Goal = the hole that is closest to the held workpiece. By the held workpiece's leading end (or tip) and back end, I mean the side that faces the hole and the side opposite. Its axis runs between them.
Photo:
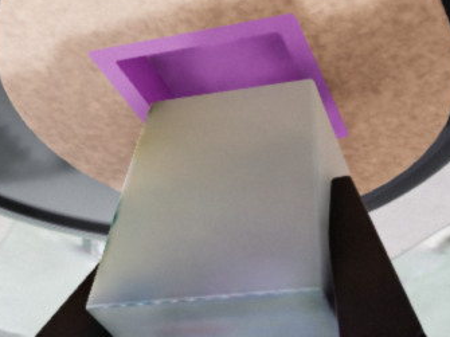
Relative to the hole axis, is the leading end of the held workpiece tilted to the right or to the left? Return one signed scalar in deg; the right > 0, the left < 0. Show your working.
Leading end at [254, 138]
30 mm back along its center line: [241, 271]
If it were straight, that would be at [242, 277]
The difference has a component of 1.8 px to the left
At about 5.4 px/mm, that's 1.8 / 5.4 = 0.3 mm
Its back end leans asin(0.3 / 30) = 1° that way, so its leading end points to the right
So: +1

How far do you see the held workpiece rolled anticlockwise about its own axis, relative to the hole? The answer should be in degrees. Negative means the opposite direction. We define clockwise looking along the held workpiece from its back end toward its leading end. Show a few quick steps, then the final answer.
Across its leading end, its midline runs from [179, 150] to [333, 125]
Matched to the hole, that would run from [180, 152] to [333, 123]
So it's rolled about 2° clockwise
So: -2

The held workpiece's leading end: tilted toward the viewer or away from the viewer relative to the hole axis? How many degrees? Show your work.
Leading end at [254, 138]
30 mm back along its center line: [241, 271]
If it were straight, that would be at [242, 277]
The difference has a component of 4.9 px toward the viewer
At about 2.56 px/mm, that's 4.9 / 2.56 = 1.9 mm
Its back end leans asin(1.9 / 30) = 4° that way, so its leading end points away from the viewer
So: Away, 4°

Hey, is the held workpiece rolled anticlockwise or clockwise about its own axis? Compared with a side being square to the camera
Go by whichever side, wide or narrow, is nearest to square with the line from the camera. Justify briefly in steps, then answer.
Across its leading end, its midline runs from [179, 150] to [333, 125]
Square to the camera, that would run from [173, 130] to [334, 145]
So it's rolled about 21° anticlockwise
So: Anticlockwise
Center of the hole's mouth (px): [224, 96]
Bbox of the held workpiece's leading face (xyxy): [151, 71, 349, 193]
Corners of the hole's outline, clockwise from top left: [115, 61], [281, 25], [325, 129], [179, 154]
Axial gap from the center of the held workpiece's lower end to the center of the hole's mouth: 11.6 mm
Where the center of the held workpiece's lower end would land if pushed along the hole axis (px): [257, 98]
